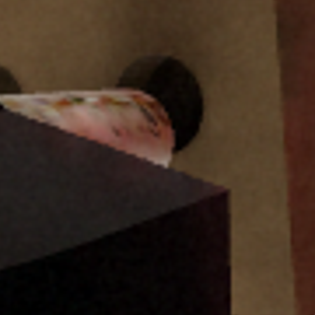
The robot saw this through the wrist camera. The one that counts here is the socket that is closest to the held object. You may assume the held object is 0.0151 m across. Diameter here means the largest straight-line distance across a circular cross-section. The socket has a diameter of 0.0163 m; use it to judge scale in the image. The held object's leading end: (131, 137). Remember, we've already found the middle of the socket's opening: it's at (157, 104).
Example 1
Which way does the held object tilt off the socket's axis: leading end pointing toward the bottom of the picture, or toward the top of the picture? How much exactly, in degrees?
0°
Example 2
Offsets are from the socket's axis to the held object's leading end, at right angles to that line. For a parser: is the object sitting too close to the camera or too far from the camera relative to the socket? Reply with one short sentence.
It is too far from the camera.
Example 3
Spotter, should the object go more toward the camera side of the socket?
Yes
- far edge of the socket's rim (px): (113, 109)
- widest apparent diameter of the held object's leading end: 98 px
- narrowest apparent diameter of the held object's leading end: 85 px
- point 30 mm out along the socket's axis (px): (63, 113)
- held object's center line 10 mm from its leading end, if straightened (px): (100, 141)
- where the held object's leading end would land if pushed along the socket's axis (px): (152, 134)
